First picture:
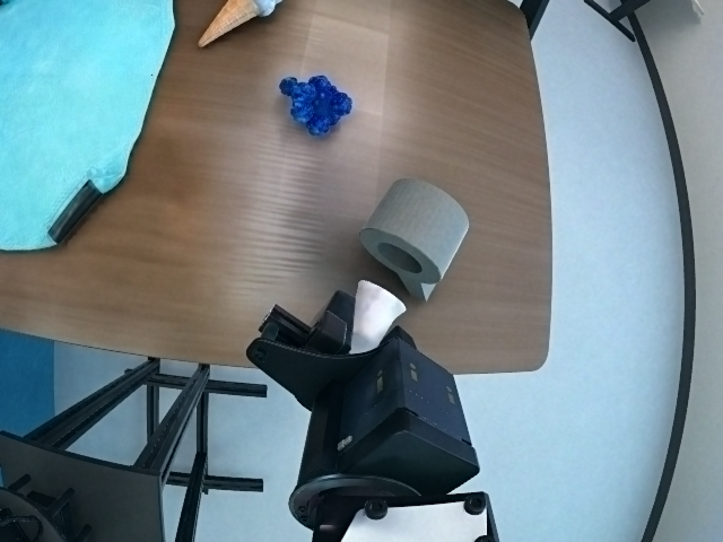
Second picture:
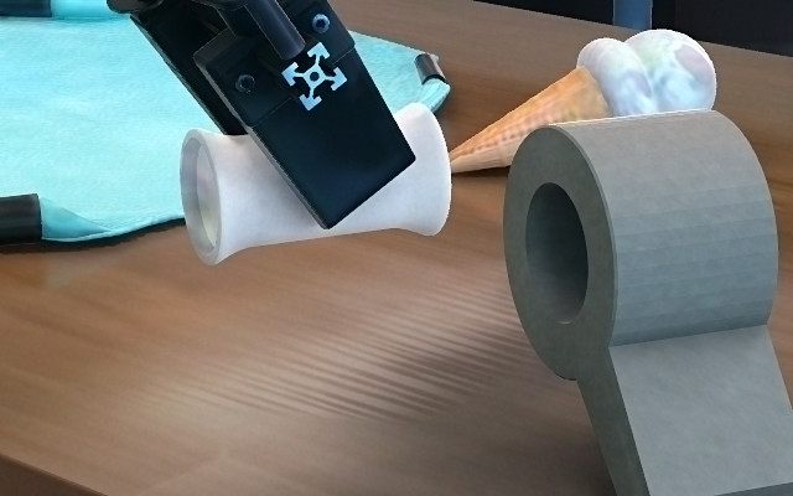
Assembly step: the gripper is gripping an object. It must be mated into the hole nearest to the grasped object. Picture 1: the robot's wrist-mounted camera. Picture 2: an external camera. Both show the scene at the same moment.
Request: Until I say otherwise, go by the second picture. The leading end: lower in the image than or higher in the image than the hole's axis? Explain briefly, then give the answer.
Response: Leading end at (425, 168), hole at (556, 253)
Gap along the axis ≈ 30.9 mm
Pushed straight in, it lands at (551, 155)
Its miss has a component of 97.8 px toward the top of the picture
Scale that way ≈ 4.42 px/mm
Offset = 97.8 / 4.42 = 22.1 mm
Answer: Higher
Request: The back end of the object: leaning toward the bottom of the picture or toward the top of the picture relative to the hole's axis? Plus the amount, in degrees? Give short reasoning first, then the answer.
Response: Leading end at (425, 168)
50 mm back along its center line: (209, 195)
If it were straight, that would be at (209, 192)
The difference has a component of 3.5 px toward the bottom of the picture
At about 4.7 px/mm, that's 3.5 / 4.7 = 0.7 mm
Its back end leans asin(0.7 / 50) = 1° that way, so its leading end points toward the top of the picture
Answer: 1° down
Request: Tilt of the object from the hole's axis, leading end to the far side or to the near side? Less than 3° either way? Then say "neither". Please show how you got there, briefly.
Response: Leading end at (425, 168)
50 mm back along its center line: (209, 195)
If it were straight, that would be at (209, 192)
The difference has a component of 0.6 px to the far side
At about 1.35 px/mm, that's 0.6 / 1.35 = 0.4 mm
Its back end leans asin(0.4 / 50) = 0° that way
Answer: neither
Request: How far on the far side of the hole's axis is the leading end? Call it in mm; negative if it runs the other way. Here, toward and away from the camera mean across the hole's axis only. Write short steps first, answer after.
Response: The second picture: leading end at (425, 168), hole at (556, 253)
The first picture: leading end at (382, 295), hole at (399, 258)
Let g be the gap along the axis, d the offset away from the second picture's camera, and s the offset downward in the second picture
s ≈ -22.1 mm
In the second picture it looks 26.2 mm out along the axis: 0.91 g + 0.42 d + 0.01 s = 26.2
In the first picture it looks 2.8 mm across the axis (right is positive): -1.0 d + 0.04 s = 2.8
Solving: g = 30.7 mm, d = -3.7 mm
Answer: -3.7
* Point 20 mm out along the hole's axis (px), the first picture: (383, 284)
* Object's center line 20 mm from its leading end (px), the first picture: (363, 326)
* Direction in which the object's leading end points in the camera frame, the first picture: [0.53, -0.82, 0.24]
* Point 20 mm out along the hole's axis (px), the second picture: (475, 263)
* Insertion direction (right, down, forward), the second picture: [0.93, -0.11, 0.36]
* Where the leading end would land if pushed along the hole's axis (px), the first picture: (410, 249)
